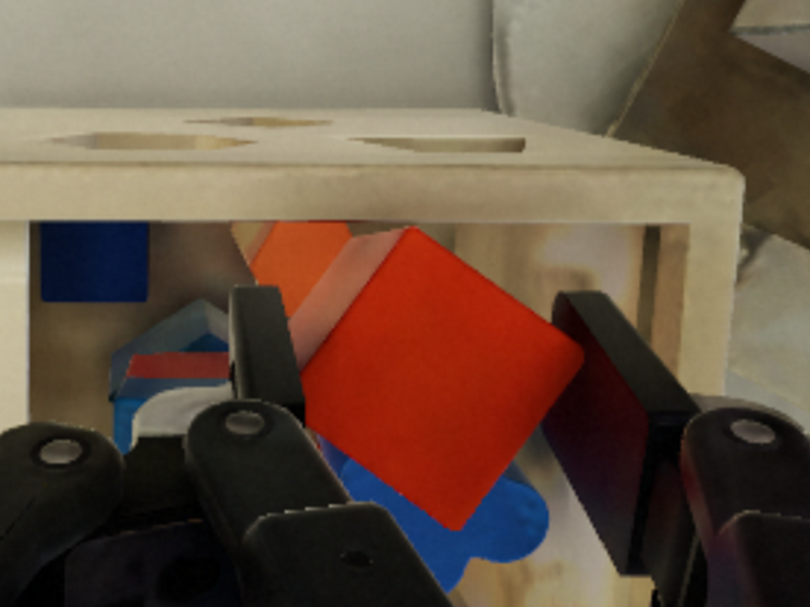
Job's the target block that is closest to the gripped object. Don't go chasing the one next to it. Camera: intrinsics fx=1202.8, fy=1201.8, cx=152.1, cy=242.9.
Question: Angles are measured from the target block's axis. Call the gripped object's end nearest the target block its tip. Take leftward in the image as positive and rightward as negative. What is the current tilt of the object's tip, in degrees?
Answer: -2°
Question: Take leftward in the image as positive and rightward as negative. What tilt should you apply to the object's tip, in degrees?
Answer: 2°
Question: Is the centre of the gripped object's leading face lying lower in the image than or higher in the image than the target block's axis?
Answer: lower
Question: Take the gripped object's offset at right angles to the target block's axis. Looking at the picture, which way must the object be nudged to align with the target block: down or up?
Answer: Up
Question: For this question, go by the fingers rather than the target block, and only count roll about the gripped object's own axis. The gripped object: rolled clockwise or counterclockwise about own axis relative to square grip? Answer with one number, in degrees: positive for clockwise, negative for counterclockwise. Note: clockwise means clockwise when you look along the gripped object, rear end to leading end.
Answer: 35
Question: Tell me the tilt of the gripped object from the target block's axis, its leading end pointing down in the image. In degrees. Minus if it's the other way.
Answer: 11
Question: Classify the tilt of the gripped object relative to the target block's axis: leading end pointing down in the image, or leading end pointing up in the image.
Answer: down
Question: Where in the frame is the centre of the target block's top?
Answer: (309, 267)
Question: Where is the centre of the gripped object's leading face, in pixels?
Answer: (369, 347)
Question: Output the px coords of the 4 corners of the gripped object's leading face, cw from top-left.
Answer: (352, 232), (485, 329), (386, 463), (254, 366)
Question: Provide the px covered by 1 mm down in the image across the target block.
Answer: 4.3
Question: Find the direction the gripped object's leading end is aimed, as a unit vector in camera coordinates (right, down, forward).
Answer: [0.03, 0.02, 1.00]
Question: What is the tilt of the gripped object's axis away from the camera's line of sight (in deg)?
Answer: 10
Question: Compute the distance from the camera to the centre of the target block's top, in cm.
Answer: 28.0 cm
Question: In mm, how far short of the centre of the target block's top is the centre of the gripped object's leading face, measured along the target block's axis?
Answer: Can't tell exactly from nearly end-on: roughly 58 to 87 mm. A look from the side would help.
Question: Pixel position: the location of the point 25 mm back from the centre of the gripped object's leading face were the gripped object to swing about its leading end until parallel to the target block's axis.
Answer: (401, 389)
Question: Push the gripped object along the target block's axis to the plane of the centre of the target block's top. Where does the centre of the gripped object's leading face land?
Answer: (313, 272)
